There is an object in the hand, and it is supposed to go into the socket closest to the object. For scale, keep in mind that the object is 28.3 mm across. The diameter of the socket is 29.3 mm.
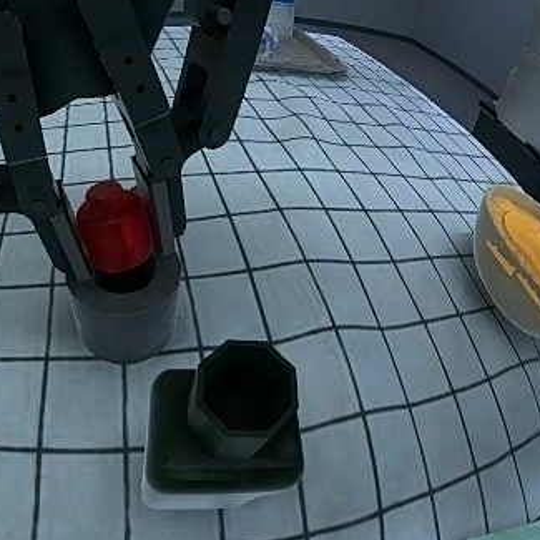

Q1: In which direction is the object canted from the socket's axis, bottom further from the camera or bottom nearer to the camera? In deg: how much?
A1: 8° nearer
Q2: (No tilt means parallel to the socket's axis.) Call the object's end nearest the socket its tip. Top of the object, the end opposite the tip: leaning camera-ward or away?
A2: Away
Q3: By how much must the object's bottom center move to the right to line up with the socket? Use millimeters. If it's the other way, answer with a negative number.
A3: 0.2
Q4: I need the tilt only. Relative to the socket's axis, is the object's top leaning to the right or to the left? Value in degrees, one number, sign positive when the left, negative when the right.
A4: 10
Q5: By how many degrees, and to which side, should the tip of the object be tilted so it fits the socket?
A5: 10° to the left
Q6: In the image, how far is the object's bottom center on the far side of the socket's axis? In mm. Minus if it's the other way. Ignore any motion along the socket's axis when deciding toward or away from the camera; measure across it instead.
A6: 2.7
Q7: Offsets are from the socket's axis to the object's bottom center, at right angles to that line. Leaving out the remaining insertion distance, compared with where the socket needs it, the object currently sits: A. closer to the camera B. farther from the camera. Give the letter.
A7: B
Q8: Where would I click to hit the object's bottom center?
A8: (121, 250)
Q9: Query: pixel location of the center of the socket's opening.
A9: (123, 266)
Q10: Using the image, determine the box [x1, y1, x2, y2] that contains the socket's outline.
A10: [89, 242, 156, 293]
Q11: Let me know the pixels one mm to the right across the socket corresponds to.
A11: 2.3
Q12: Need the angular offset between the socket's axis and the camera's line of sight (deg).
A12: 42
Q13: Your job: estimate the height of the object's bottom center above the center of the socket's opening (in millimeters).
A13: 7.6
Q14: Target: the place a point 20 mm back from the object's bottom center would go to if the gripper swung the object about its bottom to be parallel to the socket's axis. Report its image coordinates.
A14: (118, 214)
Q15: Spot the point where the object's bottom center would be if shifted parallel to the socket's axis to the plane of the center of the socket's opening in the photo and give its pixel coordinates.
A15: (122, 262)
